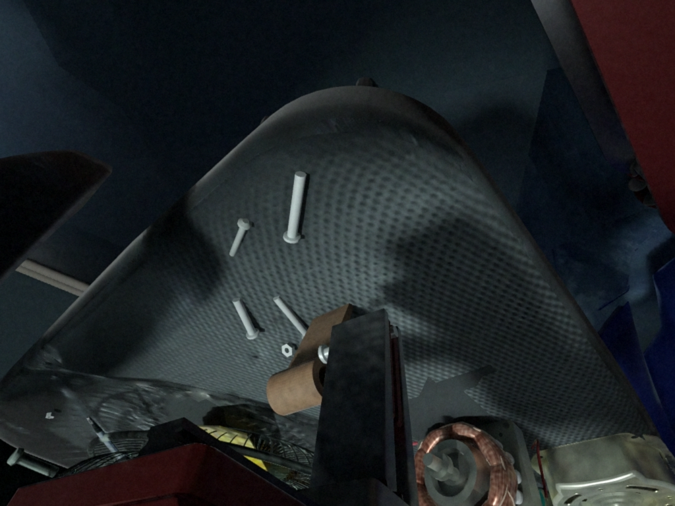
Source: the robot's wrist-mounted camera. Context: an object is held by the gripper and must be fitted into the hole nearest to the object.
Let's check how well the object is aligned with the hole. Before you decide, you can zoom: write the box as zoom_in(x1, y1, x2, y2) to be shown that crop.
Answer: zoom_in(260, 300, 370, 410)
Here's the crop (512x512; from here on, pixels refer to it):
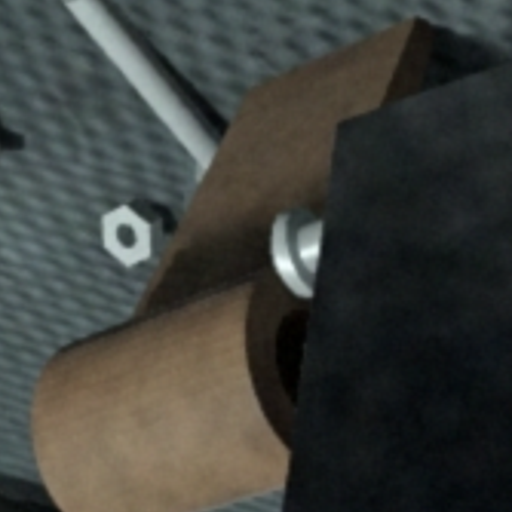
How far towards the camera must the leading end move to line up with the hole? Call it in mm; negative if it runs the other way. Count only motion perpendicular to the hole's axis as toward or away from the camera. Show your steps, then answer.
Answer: Leading end at (285, 256), hole at (310, 364)
Gap along the axis ≈ 2.8 mm
Pushed straight in, it lands at (262, 265)
Its miss has a component of 15.7 px nearer to the camera
Scale that way ≈ 6.34 px/mm
Offset = 15.7 / 6.34 = 2.5 mm
=> -2.5
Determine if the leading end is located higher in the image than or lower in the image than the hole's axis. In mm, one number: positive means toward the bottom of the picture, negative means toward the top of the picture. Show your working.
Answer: Leading end at (285, 256), hole at (310, 364)
Gap along the axis ≈ 2.8 mm
Pushed straight in, it lands at (262, 265)
Its miss has a component of 109.4 px toward the top of the picture
Scale that way ≈ 11.19 px/mm
Offset = 109.4 / 11.19 = 9.8 mm
=> -9.8
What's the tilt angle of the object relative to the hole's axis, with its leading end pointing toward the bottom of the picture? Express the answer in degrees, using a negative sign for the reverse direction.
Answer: -3
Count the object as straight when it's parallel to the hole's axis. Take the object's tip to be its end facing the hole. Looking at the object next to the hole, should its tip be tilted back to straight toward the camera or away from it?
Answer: Its tip should be tilted back away from the camera.
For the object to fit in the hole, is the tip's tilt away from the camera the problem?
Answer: No
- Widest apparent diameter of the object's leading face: 87 px
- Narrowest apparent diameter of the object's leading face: 41 px
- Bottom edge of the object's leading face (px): (297, 300)
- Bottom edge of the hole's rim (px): (328, 420)
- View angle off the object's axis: 61 degrees
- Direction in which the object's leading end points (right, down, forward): [-0.86, 0.36, 0.37]
